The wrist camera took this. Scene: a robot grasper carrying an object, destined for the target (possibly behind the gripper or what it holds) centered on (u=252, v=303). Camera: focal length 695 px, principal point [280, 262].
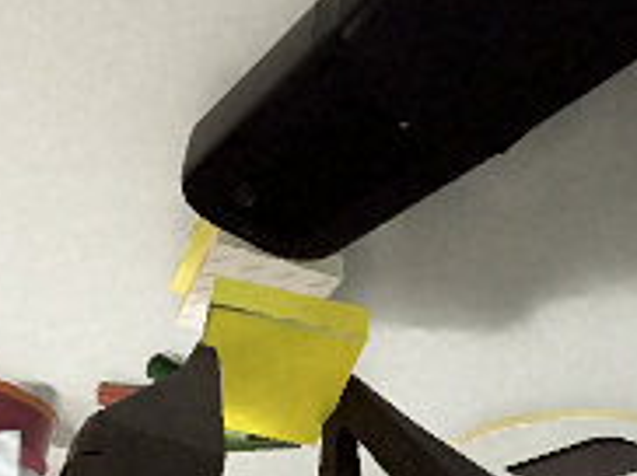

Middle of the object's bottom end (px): [271, 354]
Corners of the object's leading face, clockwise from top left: [215, 273], [369, 307], [317, 419], [189, 393]
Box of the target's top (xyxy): [175, 241, 341, 352]
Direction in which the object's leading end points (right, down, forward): [0.10, -0.69, 0.71]
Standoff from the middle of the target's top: 26.7 mm
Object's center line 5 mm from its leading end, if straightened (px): [269, 372]
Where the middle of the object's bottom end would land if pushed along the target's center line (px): [282, 266]
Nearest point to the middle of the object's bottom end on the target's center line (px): [239, 386]
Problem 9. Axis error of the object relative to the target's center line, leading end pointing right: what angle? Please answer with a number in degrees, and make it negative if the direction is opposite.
0.6
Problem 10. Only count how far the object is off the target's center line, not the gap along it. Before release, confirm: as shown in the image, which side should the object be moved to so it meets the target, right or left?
Left
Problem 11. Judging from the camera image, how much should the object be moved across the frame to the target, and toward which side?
7.2 mm toward the left
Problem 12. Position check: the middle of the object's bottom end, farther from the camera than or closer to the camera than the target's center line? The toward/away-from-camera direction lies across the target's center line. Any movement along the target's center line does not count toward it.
Closer
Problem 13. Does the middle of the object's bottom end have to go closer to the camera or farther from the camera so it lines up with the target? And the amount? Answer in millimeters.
21.6 mm farther
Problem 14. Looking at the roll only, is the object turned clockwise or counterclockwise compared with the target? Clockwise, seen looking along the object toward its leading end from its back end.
Counterclockwise
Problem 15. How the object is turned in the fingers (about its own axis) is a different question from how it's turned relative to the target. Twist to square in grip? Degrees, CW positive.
+9.1°
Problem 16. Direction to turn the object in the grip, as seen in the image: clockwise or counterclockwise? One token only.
clockwise
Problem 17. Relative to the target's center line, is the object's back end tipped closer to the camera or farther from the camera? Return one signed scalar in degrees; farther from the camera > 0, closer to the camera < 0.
-11.2
